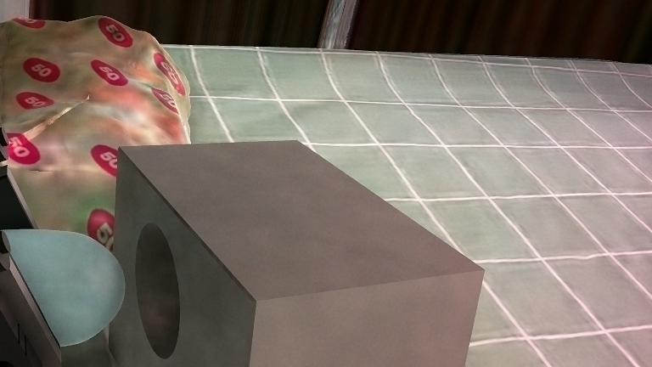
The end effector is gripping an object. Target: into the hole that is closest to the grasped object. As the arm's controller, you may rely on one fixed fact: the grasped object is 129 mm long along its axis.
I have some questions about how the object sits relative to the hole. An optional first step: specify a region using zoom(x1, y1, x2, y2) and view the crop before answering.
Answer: zoom(0, 77, 290, 367)
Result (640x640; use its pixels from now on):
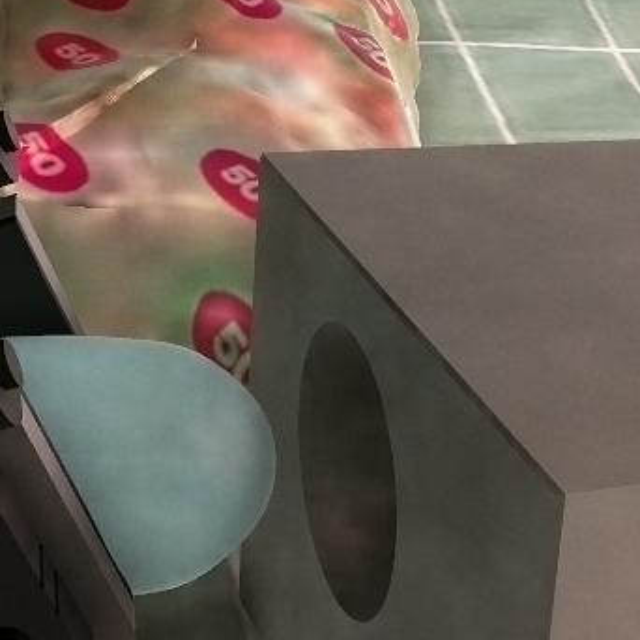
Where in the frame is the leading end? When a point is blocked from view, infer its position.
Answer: (274, 461)
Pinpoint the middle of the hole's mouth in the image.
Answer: (344, 471)
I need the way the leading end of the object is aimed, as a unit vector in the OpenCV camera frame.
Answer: [0.93, 0.02, 0.38]
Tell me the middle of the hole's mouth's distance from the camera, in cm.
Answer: 23.4 cm
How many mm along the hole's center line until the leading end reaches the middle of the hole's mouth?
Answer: 6.3 mm
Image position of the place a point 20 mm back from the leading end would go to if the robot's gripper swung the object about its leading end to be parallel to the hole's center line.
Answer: (106, 481)
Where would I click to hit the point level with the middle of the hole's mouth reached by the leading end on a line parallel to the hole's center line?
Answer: (324, 455)
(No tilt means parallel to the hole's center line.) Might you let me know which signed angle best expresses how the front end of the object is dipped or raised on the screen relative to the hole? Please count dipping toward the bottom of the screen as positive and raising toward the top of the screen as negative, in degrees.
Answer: +5°
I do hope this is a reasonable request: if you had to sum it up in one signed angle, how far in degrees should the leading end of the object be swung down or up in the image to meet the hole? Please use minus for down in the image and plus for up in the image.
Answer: +5°
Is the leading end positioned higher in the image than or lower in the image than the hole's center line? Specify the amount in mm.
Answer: Higher, 2.2 mm
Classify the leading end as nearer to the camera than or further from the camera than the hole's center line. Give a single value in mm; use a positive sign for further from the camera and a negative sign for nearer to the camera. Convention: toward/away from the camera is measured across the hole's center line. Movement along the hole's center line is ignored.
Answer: +7.1
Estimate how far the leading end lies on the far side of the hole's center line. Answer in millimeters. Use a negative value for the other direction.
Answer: +7.1
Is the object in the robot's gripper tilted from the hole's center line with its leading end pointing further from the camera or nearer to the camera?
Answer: Nearer
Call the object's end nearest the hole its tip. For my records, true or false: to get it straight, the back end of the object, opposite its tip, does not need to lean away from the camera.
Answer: True
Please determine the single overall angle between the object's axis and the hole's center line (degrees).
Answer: 8°
